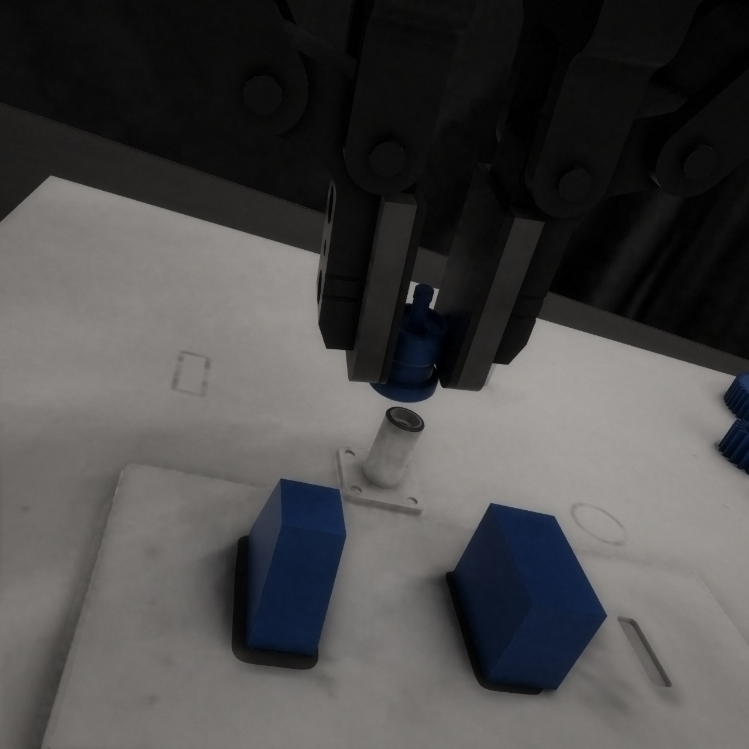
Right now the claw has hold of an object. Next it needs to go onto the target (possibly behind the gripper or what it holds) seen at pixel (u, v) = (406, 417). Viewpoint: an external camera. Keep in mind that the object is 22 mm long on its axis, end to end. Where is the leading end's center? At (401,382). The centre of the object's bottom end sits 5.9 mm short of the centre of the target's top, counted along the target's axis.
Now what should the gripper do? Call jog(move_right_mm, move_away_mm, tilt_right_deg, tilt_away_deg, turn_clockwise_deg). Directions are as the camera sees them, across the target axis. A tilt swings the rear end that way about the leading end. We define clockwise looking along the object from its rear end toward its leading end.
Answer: jog(3.7, -2.1, 7, 11, 0)

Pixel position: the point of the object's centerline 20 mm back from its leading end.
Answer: (422,297)

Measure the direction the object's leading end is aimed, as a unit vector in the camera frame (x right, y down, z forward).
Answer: [-0.18, 0.80, 0.58]

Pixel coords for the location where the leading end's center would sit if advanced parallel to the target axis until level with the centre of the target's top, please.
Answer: (391,406)

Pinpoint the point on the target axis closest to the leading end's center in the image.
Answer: (416,393)
